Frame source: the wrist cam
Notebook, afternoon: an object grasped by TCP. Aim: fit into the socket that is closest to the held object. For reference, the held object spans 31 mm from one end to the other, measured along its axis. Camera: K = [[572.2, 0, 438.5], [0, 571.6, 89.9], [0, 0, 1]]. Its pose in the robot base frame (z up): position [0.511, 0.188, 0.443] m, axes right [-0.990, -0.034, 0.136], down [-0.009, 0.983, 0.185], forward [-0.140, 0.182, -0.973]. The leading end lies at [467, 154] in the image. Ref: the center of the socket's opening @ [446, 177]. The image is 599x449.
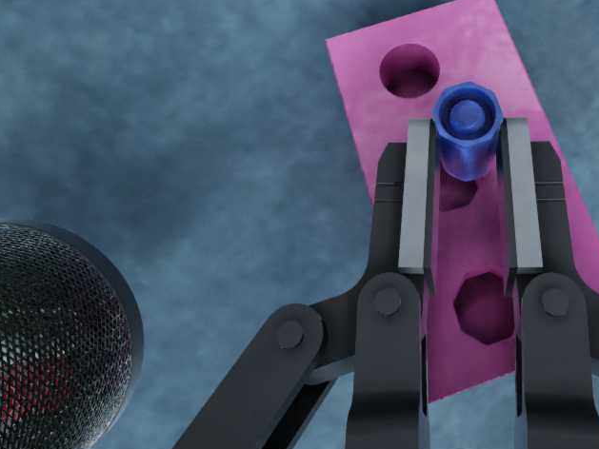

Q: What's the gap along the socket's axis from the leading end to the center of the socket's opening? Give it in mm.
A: 13.2 mm

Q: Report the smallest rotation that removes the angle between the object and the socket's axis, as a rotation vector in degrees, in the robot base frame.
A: [-1, -1, 0]

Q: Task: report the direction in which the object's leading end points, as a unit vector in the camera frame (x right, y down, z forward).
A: [0.05, 0.41, 0.91]

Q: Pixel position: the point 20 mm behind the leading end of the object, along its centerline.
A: [467, 129]

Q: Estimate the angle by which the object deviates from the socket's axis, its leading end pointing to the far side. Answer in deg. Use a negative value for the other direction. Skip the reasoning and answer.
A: -0.5

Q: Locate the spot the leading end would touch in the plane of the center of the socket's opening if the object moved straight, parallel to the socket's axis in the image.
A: [466, 167]

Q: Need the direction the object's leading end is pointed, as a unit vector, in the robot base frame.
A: [-0.18, 0.57, -0.80]

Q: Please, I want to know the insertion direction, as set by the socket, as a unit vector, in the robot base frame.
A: [-0.16, 0.56, -0.81]

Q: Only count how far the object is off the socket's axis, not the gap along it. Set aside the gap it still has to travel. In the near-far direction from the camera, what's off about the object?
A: It's too far from the camera.

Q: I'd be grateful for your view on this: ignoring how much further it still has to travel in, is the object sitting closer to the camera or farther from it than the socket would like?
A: farther

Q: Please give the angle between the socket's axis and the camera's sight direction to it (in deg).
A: 15.2

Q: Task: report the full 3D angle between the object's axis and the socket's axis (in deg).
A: 0.9
